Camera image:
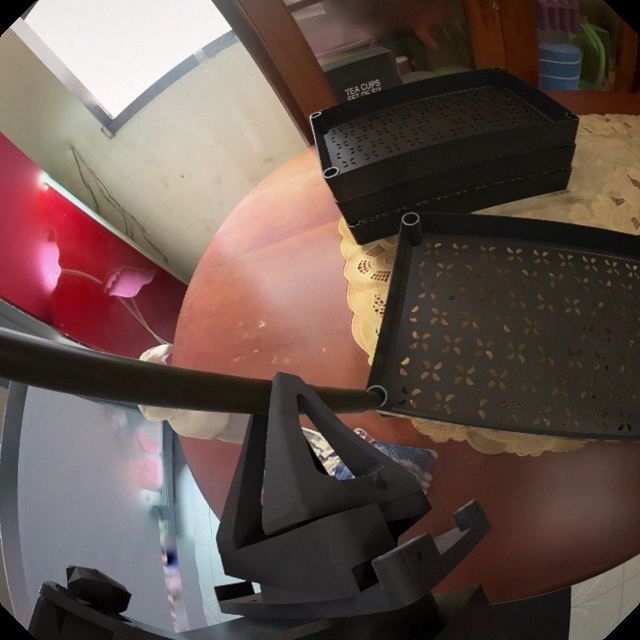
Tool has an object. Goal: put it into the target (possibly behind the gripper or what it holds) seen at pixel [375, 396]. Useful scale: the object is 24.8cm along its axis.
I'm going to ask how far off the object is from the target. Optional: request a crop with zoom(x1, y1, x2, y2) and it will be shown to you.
zoom(330, 360, 430, 460)
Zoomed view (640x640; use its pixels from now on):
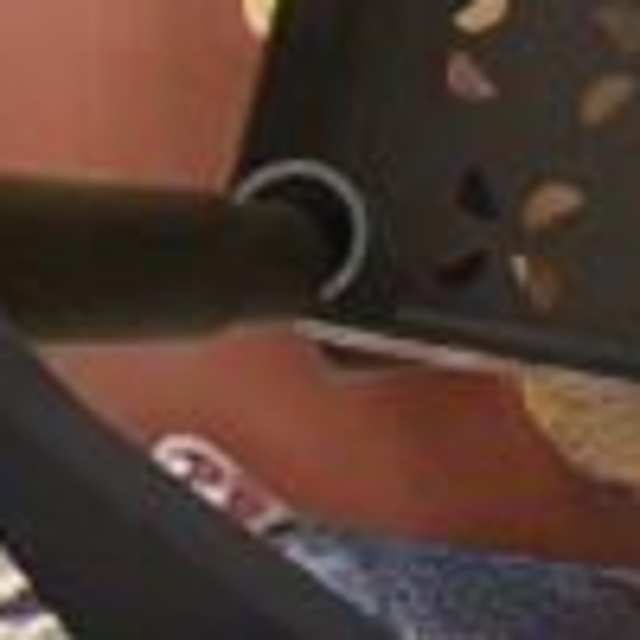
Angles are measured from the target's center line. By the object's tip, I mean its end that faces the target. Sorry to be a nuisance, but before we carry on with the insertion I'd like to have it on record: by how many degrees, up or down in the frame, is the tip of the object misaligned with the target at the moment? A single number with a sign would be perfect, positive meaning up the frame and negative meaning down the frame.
+7°
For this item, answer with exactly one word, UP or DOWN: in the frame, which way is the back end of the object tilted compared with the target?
DOWN
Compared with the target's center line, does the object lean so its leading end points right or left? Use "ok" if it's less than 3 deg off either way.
Right
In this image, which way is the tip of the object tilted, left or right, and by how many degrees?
Right, 21 degrees
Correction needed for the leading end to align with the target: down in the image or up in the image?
Up
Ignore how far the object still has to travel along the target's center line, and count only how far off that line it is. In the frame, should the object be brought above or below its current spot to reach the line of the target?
Above
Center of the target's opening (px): (292, 235)
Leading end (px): (278, 265)
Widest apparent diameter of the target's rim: 123 px
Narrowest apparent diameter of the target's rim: 115 px
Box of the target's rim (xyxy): [233, 175, 353, 295]
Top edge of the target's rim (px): (289, 175)
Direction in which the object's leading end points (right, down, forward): [0.69, 0.22, 0.69]
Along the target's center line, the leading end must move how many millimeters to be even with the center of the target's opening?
Hard to tell at this size: roughly 0 to 17 mm. A closer look would help.
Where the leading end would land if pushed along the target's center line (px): (297, 279)
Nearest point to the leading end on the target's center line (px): (274, 219)
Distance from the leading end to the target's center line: 5.2 mm
